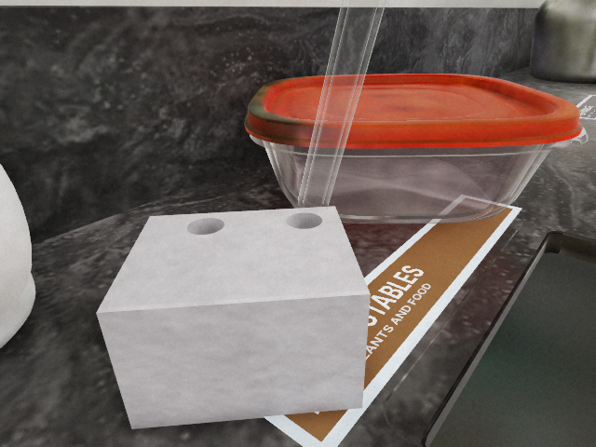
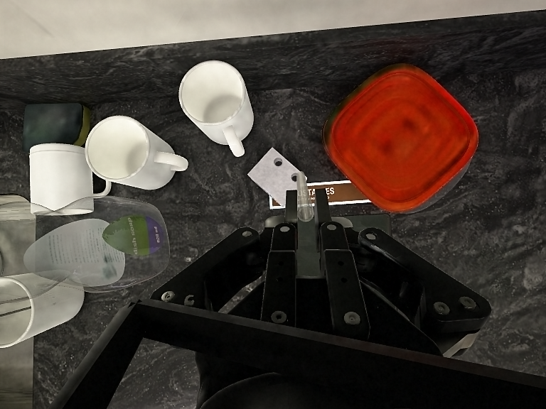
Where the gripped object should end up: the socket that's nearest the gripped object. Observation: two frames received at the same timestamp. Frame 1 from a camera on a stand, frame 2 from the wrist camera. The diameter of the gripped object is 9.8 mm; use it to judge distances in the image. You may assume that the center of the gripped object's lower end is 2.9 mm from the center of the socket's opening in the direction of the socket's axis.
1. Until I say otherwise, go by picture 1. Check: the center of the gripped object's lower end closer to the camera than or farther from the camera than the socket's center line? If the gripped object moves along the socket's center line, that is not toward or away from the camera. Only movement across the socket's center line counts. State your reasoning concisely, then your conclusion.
Bottom at [312, 203], socket at [304, 220]
Gap along the axis ≈ 2.9 mm
Pushed straight in, it lands at [312, 211]
Its miss has a component of 8.5 px farther from the camera
Scale that way ≈ 1.38 px/mm
Offset = 8.5 / 1.38 = 6.2 mm
Answer: farther
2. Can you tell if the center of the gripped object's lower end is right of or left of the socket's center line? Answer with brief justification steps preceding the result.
Bottom at [312, 203], socket at [304, 220]
Gap along the axis ≈ 2.9 mm
Pushed straight in, it lands at [312, 211]
Its miss has a component of 8.8 px right
Scale that way ≈ 3.19 px/mm
Offset = 8.8 / 3.19 = 2.8 mm
Answer: right
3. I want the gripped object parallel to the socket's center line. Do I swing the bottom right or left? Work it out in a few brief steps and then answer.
Bottom at [312, 203]
50 mm back along its center line: [354, 38]
If it were straight, that would be at [311, 29]
The difference has a component of 40.5 px right
At about 3.97 px/mm, that's 40.5 / 3.97 = 10.2 mm
Its tail end leans asin(10.2 / 50) = 12° that way, so its bottom points left
Answer: right
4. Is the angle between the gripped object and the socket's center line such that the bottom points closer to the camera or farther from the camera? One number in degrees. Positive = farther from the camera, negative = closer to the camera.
12
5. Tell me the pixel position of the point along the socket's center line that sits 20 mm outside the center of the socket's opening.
[303, 157]
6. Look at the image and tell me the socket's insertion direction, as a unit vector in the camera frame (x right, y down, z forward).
[0.02, 0.89, 0.45]
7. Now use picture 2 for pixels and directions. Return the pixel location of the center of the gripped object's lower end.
[300, 175]
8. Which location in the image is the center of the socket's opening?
[295, 177]
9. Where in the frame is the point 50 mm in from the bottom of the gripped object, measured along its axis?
[301, 180]
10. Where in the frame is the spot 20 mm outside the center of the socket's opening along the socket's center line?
[295, 174]
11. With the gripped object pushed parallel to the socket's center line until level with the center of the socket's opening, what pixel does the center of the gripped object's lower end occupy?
[300, 175]
